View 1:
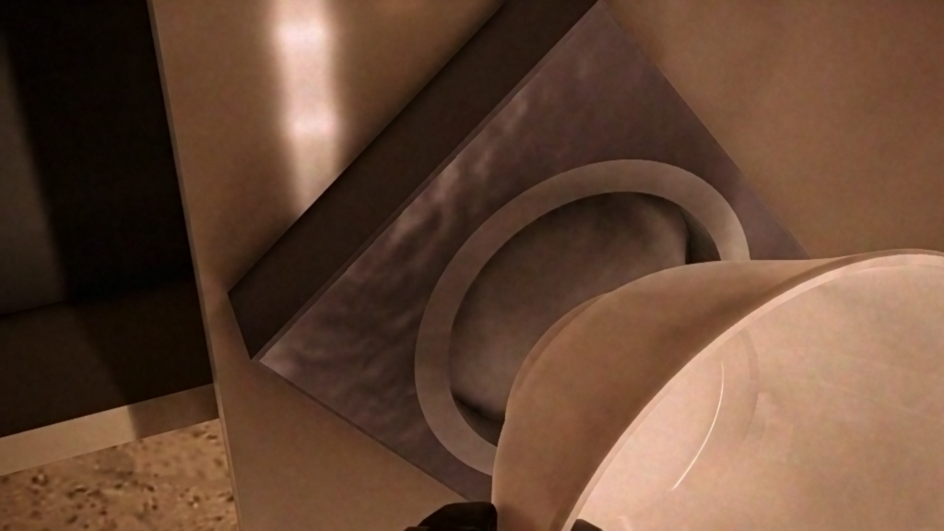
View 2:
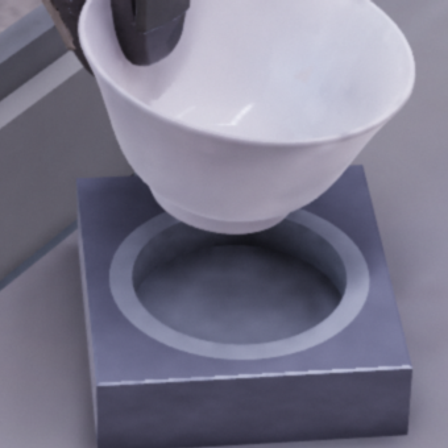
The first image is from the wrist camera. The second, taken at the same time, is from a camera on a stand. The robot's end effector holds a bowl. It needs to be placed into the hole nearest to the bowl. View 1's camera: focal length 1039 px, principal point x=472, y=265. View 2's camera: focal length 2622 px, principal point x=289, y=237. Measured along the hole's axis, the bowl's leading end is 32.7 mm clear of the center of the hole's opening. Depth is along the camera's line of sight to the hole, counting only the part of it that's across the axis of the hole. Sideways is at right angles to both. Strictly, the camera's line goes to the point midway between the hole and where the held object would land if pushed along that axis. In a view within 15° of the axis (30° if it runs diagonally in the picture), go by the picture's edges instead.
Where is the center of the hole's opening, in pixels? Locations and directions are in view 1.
x=591, y=332

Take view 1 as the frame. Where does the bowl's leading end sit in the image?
x=605, y=395

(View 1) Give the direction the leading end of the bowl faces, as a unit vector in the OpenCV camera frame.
[-0.46, -0.37, 0.81]

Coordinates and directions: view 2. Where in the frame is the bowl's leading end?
x=221, y=189

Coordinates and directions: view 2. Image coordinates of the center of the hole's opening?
x=239, y=276

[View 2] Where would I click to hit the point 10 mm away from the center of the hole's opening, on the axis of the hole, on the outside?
x=240, y=255

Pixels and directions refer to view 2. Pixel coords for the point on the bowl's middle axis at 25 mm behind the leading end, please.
x=231, y=137

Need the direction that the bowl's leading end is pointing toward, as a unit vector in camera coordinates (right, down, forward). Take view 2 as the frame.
[-0.16, 0.79, 0.59]

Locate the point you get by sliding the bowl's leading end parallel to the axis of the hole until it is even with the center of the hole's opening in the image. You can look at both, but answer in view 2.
x=220, y=257

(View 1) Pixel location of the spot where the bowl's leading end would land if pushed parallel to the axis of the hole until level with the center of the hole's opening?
x=548, y=326

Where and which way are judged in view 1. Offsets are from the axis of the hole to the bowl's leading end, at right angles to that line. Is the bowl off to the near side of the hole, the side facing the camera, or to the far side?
near

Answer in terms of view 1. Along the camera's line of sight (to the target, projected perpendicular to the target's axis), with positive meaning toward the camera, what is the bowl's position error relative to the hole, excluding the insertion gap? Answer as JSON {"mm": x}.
{"mm": 11.6}

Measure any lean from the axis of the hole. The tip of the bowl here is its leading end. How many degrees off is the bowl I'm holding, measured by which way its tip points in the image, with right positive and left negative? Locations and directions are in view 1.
-8°

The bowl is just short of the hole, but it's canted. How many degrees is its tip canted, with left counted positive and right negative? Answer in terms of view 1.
+8°
